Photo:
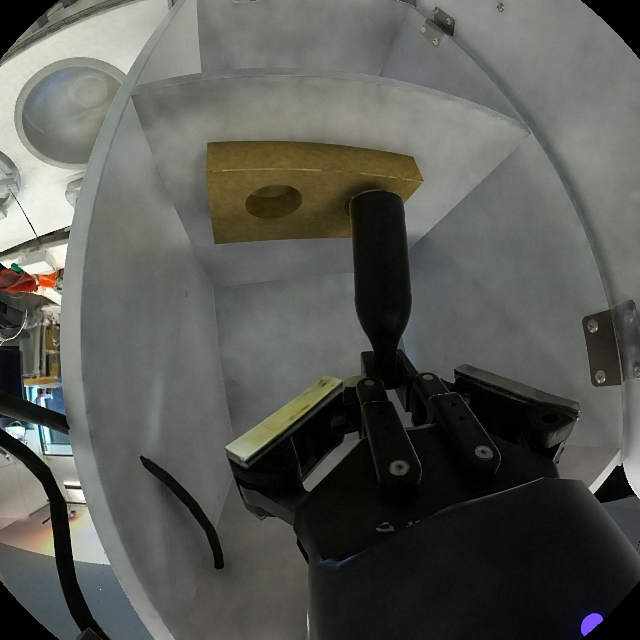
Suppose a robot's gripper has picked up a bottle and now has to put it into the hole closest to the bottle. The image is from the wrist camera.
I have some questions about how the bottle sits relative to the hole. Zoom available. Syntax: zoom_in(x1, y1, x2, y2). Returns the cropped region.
zoom_in(180, 100, 510, 430)
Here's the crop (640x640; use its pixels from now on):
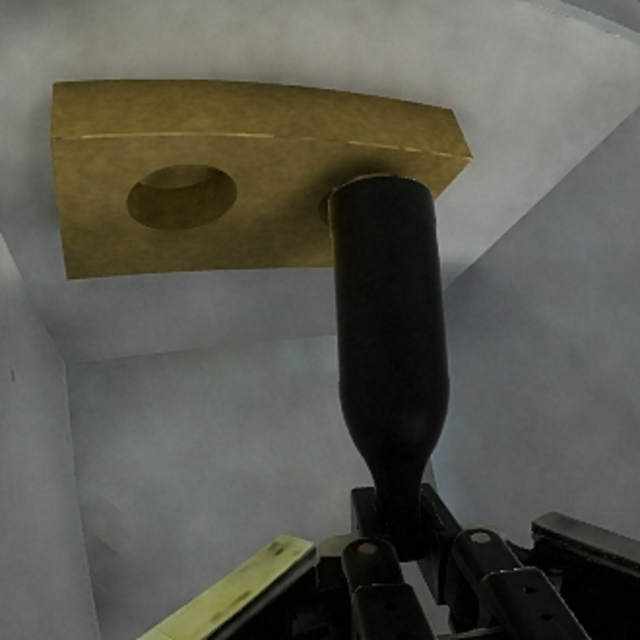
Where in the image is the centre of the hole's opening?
(366, 203)
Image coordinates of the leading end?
(380, 195)
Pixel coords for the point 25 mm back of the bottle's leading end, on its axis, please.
(387, 272)
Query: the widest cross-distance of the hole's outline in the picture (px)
100
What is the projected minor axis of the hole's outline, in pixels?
52
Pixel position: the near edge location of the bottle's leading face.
(372, 173)
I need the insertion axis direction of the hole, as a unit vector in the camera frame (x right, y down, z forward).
[-0.17, -0.97, 0.18]
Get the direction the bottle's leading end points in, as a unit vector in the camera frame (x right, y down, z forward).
[-0.04, -1.00, 0.00]
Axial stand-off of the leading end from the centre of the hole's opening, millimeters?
10.1 mm
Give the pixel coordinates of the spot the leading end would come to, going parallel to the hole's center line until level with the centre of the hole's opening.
(371, 169)
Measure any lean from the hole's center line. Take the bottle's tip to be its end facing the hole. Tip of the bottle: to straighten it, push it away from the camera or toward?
Away
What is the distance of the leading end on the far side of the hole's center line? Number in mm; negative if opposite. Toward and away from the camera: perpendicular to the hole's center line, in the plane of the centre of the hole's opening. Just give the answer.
-19.3
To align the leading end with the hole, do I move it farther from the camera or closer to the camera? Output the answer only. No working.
Farther
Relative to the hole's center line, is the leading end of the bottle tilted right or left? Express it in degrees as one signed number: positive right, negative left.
10
